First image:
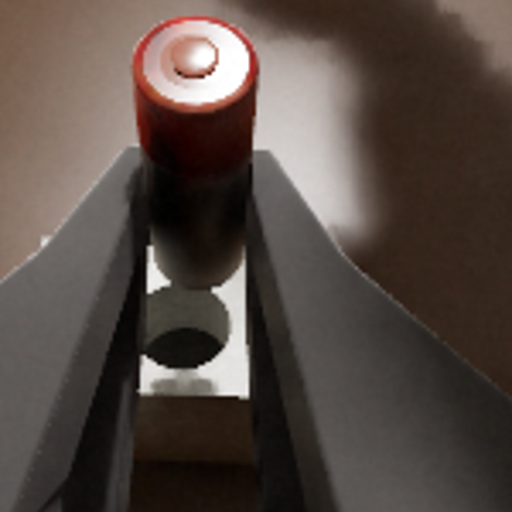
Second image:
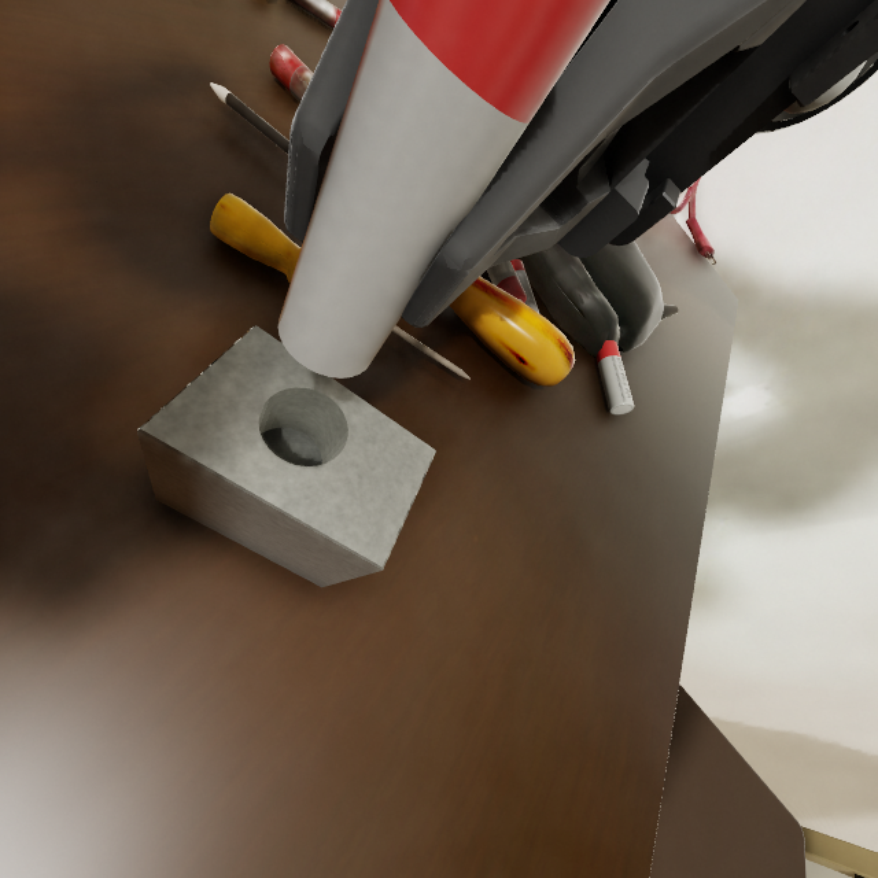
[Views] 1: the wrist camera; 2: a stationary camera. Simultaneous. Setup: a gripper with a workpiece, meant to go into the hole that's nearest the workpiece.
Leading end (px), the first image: (198, 252)
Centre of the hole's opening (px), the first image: (181, 325)
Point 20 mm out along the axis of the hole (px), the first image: (177, 275)
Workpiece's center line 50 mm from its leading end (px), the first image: (194, 55)
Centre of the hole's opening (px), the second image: (306, 425)
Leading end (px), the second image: (326, 341)
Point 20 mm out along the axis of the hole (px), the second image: (334, 377)
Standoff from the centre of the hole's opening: 27 mm
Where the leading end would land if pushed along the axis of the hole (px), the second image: (289, 418)
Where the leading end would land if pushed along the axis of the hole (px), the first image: (200, 322)

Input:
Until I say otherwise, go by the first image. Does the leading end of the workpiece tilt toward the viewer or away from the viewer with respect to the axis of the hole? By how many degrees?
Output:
Away, 4 degrees

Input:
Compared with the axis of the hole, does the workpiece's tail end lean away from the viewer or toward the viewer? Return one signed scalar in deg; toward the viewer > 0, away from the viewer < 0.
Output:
4
